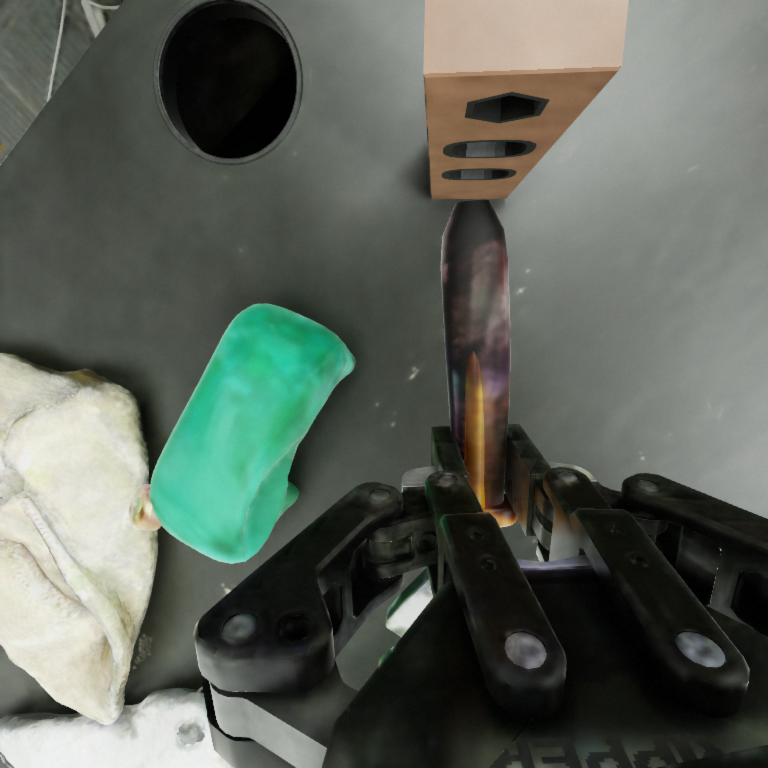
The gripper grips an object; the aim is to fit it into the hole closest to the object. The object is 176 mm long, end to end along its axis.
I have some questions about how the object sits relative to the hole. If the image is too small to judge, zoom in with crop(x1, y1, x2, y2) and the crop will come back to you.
crop(240, 30, 670, 460)
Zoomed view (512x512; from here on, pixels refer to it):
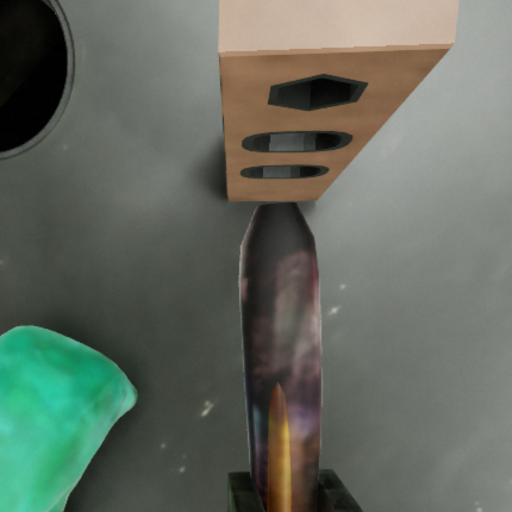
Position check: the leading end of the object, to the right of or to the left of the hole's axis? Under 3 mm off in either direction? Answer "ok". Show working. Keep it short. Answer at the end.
Leading end at [276, 205], hole at [295, 142]
Gap along the axis ≈ 16.3 mm
Pushed straight in, it lands at [279, 139]
Its miss has a component of 16.1 px to the left
Scale that way ≈ 3.84 px/mm
Offset = 16.1 / 3.84 = 4.2 mm
Final answer: left
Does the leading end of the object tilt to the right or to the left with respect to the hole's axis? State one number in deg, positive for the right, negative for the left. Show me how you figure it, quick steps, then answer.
Leading end at [276, 205]
50 mm back along its center line: [277, 389]
If it were straight, that would be at [268, 388]
The difference has a component of 9.2 px to the right
At about 3.54 px/mm, that's 9.2 / 3.54 = 2.6 mm
Its back end leans asin(2.6 / 50) = 3° that way, so its leading end points to the left
Final answer: -3
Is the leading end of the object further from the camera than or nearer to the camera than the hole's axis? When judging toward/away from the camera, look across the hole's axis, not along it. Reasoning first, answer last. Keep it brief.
Leading end at [276, 205], hole at [295, 142]
Gap along the axis ≈ 16.3 mm
Pushed straight in, it lands at [279, 139]
Its miss has a component of 3.6 px nearer to the camera
Scale that way ≈ 1.01 px/mm
Offset = 3.6 / 1.01 = 3.6 mm
Final answer: nearer
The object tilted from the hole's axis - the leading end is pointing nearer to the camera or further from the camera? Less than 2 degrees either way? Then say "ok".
further
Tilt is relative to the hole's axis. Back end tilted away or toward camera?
toward
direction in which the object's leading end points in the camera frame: [-0.03, -0.99, -0.16]
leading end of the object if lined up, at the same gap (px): [292, 206]
